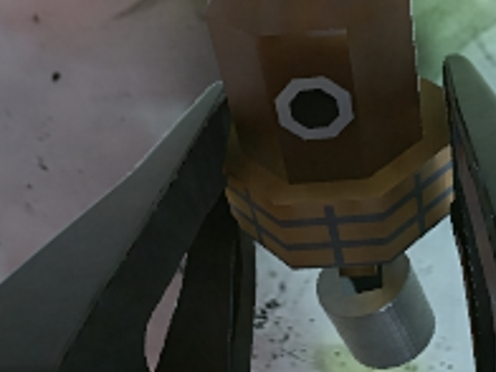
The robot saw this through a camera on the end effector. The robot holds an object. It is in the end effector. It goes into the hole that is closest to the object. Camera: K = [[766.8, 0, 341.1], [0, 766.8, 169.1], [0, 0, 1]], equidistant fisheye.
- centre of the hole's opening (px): [361, 276]
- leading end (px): [358, 263]
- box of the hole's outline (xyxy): [341, 255, 383, 297]
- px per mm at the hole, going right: 5.4
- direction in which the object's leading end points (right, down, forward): [0.14, 0.75, 0.64]
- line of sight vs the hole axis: 44°
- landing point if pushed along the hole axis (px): [361, 268]
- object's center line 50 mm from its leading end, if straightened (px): [246, 48]

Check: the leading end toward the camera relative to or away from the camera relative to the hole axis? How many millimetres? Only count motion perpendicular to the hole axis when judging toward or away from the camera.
away, 1.9 mm

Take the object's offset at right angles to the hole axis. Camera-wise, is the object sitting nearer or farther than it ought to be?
farther

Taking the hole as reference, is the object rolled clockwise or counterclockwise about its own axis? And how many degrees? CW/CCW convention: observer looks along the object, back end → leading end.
clockwise, 2°
